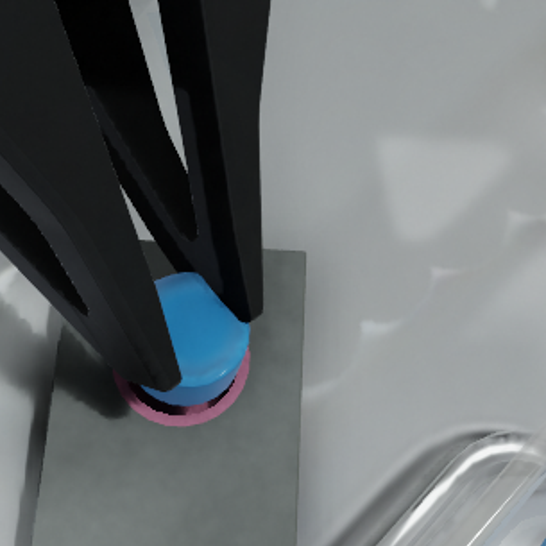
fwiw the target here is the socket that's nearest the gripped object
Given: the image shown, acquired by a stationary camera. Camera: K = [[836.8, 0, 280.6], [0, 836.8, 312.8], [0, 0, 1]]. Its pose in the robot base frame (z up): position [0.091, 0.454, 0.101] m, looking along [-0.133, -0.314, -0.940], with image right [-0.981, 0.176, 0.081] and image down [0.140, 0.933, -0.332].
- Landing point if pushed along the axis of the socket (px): [184, 357]

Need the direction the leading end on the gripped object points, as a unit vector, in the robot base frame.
[0.10, 0.06, -0.99]
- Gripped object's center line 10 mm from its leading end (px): [188, 330]
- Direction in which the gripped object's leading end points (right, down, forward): [-0.17, 0.40, 0.90]

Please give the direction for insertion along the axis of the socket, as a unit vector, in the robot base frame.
[0.00, 0.00, -1.00]

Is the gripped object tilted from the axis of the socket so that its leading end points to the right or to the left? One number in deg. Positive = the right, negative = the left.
-6

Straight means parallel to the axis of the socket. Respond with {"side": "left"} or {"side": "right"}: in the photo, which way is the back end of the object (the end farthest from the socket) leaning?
{"side": "right"}
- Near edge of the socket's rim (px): [187, 415]
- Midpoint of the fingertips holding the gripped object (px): [197, 349]
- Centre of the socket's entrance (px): [181, 358]

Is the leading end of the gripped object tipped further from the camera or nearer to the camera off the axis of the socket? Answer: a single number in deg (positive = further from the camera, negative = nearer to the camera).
-4

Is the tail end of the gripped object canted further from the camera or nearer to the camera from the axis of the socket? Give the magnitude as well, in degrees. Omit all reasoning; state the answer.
4° further
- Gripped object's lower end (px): [184, 353]
